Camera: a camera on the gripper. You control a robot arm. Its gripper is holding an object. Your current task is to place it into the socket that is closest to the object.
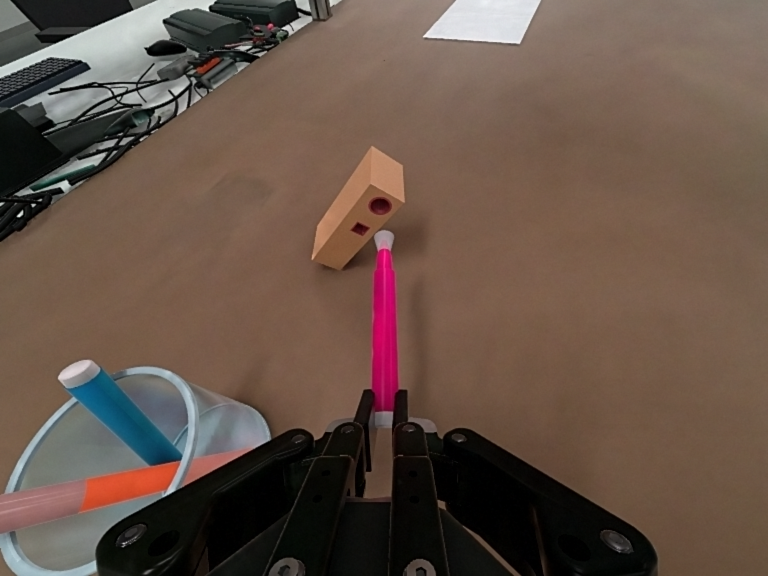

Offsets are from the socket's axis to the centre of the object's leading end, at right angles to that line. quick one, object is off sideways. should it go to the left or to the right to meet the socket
to the left
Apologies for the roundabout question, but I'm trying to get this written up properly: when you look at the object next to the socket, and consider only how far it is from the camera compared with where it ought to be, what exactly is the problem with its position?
It's too close to the camera
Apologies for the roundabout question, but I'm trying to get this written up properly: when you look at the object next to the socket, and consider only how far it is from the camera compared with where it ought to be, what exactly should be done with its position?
Move it farther from the camera
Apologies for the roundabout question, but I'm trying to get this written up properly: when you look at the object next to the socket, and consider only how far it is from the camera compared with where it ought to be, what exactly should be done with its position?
Move it farther from the camera
